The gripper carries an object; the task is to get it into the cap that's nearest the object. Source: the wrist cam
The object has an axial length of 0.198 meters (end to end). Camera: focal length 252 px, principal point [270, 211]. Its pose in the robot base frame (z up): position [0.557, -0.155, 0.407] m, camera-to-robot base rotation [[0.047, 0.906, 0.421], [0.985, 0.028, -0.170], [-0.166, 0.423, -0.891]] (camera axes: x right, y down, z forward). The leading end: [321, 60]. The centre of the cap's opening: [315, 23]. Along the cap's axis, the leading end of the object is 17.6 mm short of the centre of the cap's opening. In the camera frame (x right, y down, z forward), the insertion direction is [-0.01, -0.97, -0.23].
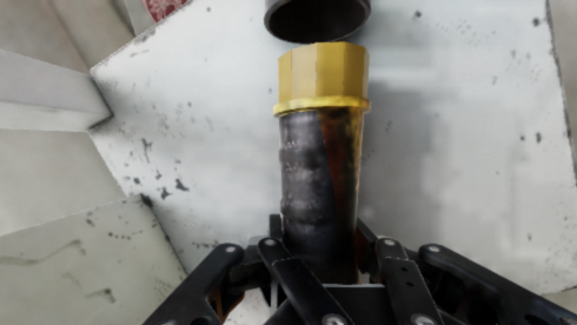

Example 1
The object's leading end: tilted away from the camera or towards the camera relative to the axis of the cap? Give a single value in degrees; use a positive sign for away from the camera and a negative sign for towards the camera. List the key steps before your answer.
If it were straight, the object would be seen about 72° from end-on
It's seen about 73° from end-on
Its tail end leans 73 - 72 = 1° away from the camera, so its leading end points towards the camera
=> -1
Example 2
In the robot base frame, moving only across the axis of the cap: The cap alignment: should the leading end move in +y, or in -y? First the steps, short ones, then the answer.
Move right ≈ -3.6 mm, along [0.00, 1.00, 0.00]
Move away from the camera ≈ 1.0 mm, along [0.21, 0.00, -0.98]
y: -3.6 × 1.0 + 1.0 × 0.0 = -3.6 mm
=> -y
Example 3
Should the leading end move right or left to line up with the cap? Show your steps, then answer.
Leading end at [321, 60], cap at [315, 23]
Gap along the axis ≈ 17.6 mm
Pushed straight in, it lands at [322, 21]
Its miss has a component of 7.4 px right
Scale that way ≈ 2.05 px/mm
Offset = 7.4 / 2.05 = 3.6 mm
=> left
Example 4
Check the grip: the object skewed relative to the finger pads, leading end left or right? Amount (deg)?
left, 2 degrees
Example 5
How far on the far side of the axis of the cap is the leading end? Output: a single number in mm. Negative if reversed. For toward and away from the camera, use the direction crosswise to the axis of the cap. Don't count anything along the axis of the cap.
-1.0
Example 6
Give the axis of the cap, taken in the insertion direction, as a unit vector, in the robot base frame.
[-0.98, 0.00, -0.21]
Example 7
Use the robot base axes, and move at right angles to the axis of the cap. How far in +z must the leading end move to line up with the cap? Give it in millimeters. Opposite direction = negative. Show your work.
Move right ≈ -3.6 mm, along [0.00, 1.00, 0.00]
Move away from the camera ≈ 1.0 mm, along [0.21, 0.00, -0.98]
z: -3.6 × 0.0 + 1.0 × -0.98 = -1.0 mm
=> -1.0
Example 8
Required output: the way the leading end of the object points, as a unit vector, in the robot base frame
[-0.98, -0.01, -0.20]
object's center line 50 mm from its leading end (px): [319, 160]
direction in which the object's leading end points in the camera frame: [-0.03, -0.97, -0.23]
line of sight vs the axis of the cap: 67 degrees
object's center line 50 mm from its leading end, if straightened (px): [318, 160]
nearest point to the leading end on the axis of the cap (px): [314, 62]
